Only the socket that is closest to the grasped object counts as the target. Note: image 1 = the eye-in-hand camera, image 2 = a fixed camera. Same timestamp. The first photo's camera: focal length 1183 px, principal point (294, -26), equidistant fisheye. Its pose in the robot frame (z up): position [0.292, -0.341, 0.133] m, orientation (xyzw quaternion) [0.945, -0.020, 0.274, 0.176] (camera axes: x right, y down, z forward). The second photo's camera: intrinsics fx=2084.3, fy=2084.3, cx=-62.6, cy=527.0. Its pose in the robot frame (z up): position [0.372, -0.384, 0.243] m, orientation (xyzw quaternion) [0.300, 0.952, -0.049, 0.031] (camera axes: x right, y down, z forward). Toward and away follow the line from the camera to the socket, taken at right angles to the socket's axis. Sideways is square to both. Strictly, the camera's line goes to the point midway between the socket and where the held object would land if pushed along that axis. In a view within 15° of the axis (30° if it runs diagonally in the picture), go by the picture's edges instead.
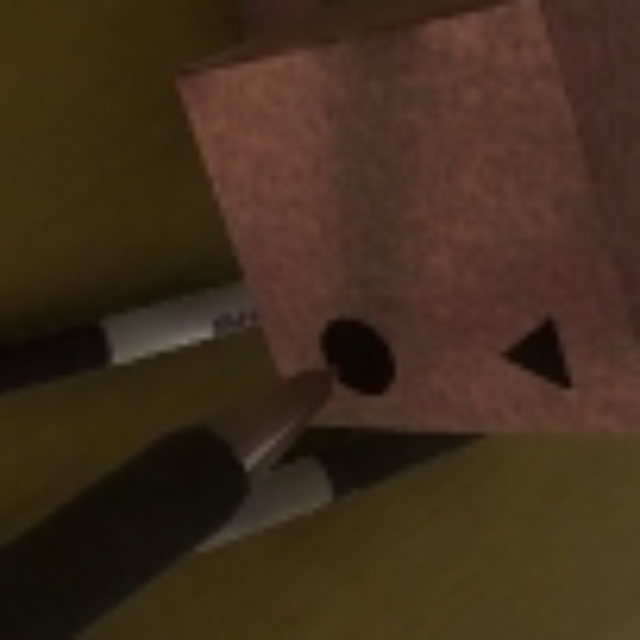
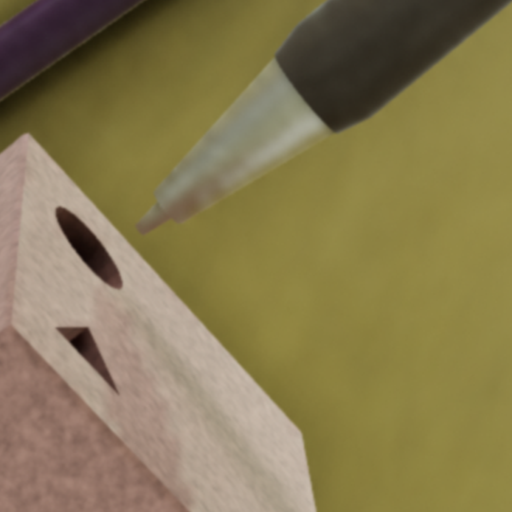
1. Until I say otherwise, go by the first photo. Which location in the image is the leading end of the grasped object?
(336, 368)

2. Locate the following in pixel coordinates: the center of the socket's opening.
(357, 357)

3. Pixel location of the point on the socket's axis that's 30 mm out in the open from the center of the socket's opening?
(157, 512)

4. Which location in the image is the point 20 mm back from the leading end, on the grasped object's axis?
(202, 474)

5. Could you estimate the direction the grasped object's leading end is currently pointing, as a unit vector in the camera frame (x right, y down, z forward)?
[0.62, -0.25, 0.75]

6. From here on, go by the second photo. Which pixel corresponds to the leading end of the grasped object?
(139, 230)

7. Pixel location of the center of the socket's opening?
(89, 247)

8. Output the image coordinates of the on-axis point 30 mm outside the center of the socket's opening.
(359, 30)

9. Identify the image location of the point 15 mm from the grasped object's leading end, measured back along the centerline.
(272, 120)

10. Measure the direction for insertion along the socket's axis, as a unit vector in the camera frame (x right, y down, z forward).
[-0.74, 0.56, 0.38]

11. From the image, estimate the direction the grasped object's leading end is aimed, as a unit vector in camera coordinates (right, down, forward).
[-0.73, 0.58, 0.37]

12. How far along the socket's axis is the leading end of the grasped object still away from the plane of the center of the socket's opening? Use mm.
4.8 mm

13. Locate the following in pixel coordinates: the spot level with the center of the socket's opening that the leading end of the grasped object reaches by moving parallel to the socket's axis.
(98, 263)

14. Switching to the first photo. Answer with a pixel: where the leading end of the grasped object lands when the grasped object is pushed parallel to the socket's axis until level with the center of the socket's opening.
(364, 346)

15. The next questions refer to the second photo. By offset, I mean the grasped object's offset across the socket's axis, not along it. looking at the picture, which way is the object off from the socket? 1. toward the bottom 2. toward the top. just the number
1

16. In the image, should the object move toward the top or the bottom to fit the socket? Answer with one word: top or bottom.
top

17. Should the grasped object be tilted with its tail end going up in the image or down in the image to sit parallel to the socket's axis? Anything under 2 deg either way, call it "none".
none

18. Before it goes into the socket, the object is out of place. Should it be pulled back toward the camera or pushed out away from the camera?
Pushed out

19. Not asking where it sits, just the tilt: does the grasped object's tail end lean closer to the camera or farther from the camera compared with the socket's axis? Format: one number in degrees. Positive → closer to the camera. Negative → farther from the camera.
-0.4
